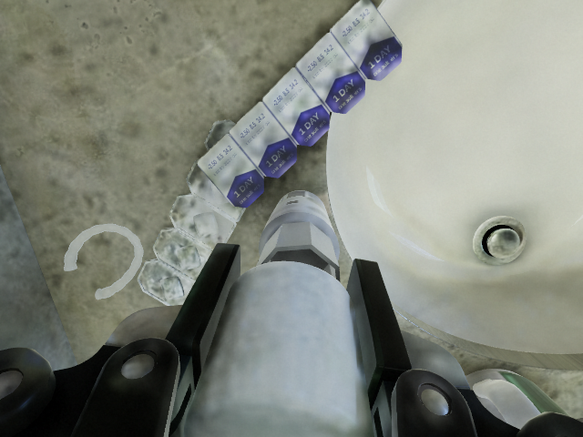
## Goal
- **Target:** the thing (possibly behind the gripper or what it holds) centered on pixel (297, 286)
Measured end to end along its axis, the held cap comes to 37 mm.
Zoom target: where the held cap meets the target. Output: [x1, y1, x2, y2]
[170, 117, 490, 437]
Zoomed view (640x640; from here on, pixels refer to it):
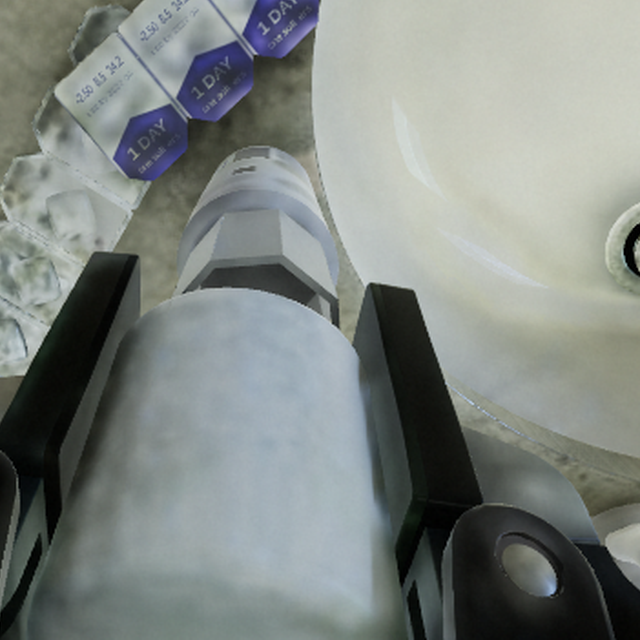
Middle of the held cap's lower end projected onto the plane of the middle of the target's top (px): [243, 340]
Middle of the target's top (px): [253, 339]
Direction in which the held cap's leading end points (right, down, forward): [0.08, -0.45, 0.89]
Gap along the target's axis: 1.34 cm
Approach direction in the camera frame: [0.04, -0.21, 0.98]
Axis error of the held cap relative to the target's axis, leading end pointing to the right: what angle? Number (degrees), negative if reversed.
+1
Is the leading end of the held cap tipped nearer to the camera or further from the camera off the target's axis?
Nearer
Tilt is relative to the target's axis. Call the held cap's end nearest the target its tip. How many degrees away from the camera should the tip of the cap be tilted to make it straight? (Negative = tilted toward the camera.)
15°
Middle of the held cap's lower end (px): [239, 381]
